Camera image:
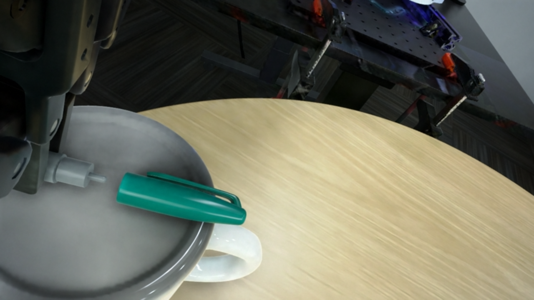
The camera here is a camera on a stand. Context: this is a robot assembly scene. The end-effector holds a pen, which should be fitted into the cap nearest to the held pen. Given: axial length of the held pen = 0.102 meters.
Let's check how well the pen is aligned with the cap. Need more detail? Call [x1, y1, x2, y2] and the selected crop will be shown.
[30, 120, 150, 240]
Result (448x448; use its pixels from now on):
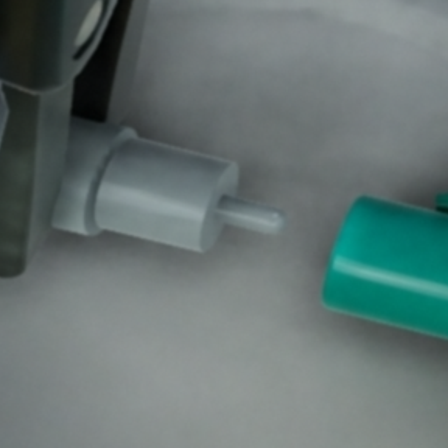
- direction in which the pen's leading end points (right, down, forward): [0.93, 0.28, 0.23]
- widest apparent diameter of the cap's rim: 105 px
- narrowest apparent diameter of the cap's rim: 15 px
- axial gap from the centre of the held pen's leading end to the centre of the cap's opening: 5.8 mm
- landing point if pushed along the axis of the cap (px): (344, 238)
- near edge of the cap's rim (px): (334, 248)
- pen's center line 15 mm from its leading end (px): (132, 185)
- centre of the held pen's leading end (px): (286, 223)
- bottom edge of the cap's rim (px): (325, 300)

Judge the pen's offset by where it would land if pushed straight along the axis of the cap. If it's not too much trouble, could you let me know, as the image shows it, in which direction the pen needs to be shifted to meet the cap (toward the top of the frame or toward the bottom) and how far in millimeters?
Toward the bottom of the frame, 1.2 mm
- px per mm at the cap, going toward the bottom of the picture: 9.7
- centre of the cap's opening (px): (342, 249)
